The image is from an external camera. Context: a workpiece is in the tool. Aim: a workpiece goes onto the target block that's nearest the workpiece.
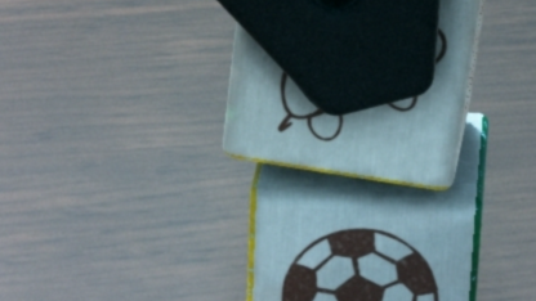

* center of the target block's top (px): [373, 146]
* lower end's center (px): [348, 131]
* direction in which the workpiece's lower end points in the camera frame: [-0.12, 0.90, 0.43]
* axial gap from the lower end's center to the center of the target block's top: 2.8 mm
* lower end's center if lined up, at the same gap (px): [374, 127]
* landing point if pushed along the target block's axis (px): [347, 150]
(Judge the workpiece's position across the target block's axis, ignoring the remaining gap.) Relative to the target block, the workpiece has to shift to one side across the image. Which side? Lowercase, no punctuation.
right
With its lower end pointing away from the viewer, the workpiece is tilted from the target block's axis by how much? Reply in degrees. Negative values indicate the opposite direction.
0
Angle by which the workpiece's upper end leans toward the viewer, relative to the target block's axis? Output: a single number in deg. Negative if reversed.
0
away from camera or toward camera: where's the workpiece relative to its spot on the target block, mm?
toward camera, 1.6 mm
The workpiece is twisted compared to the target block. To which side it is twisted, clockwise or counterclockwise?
Clockwise
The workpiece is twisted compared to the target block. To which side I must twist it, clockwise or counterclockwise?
Counterclockwise
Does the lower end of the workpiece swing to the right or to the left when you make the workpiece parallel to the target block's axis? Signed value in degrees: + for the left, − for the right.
-4
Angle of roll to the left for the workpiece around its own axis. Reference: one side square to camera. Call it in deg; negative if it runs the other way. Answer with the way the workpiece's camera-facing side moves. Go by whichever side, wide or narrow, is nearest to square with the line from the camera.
4
